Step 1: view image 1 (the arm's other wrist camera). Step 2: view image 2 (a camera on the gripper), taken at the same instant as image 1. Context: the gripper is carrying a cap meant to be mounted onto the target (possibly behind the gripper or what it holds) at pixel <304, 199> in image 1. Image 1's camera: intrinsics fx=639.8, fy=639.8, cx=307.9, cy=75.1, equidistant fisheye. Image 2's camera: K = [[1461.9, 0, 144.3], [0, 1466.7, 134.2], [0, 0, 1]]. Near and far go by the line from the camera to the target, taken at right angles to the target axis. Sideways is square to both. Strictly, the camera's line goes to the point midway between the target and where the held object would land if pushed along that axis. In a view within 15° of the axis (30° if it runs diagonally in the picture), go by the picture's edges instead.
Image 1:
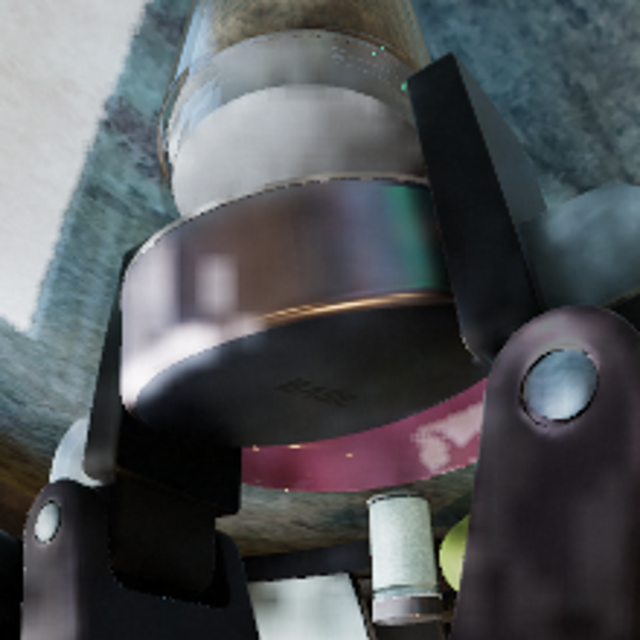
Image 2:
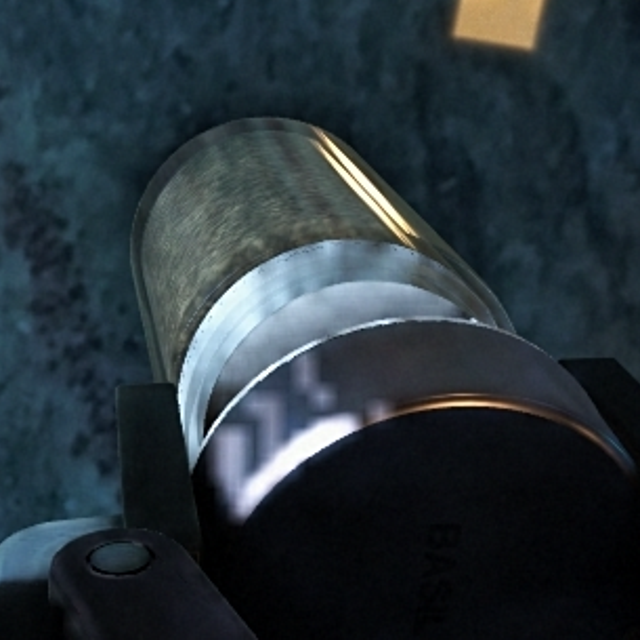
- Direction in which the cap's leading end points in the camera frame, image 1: [-0.18, -0.67, 0.72]
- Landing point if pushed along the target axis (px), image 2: x=366, y=443
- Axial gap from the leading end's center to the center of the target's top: 14.3 mm
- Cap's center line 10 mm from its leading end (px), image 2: x=420, y=565
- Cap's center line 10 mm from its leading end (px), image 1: x=325, y=359
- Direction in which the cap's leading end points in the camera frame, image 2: [-0.10, -0.41, 0.90]
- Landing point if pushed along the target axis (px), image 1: x=308, y=201

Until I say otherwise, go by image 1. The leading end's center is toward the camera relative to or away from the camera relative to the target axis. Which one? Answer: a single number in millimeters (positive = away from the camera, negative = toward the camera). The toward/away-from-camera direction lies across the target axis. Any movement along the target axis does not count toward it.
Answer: 0.3

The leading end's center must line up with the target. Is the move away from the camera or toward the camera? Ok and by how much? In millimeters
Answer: 0.3 mm toward
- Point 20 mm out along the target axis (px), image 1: x=306, y=321

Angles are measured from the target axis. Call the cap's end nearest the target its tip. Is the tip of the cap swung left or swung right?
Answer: It's swung left.

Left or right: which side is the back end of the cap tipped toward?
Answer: Right
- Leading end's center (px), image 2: x=394, y=499
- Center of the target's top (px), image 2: x=364, y=439
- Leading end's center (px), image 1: x=309, y=284

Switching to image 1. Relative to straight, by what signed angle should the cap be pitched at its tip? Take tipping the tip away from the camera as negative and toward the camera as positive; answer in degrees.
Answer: -9°
